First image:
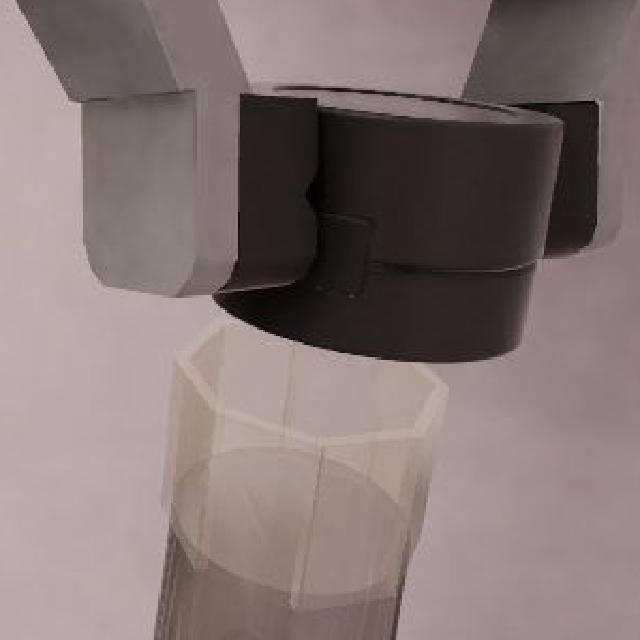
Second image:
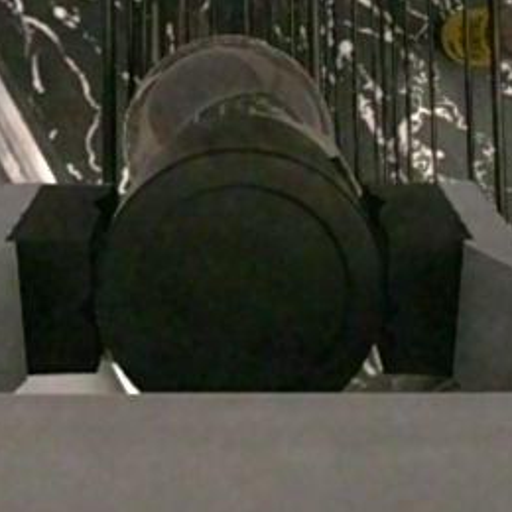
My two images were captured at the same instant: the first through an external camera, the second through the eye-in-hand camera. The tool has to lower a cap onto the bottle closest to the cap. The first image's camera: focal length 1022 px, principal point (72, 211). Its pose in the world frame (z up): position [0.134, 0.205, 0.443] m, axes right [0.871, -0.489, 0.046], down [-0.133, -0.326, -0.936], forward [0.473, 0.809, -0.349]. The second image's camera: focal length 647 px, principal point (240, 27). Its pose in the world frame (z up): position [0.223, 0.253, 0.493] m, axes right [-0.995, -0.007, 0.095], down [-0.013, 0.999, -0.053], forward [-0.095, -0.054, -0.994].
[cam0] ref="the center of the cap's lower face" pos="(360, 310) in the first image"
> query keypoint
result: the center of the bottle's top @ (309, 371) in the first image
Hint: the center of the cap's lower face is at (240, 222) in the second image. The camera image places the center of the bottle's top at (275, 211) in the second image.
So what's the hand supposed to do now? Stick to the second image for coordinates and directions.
Swing the cap's rear end 6 degrees right and 6 degrees up in the image, pivoting on its leading end. Move the cap 6.2 mm right. Then push it straight on.
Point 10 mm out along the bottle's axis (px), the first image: (322, 288)
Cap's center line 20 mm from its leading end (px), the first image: (386, 129)
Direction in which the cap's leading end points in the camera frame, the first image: [-0.08, 0.97, 0.21]
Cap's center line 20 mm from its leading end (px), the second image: (239, 281)
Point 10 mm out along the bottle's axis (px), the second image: (286, 227)
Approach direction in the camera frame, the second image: [-0.10, 0.05, 0.99]
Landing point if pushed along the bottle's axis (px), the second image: (236, 212)
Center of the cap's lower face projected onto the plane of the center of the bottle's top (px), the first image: (352, 360)
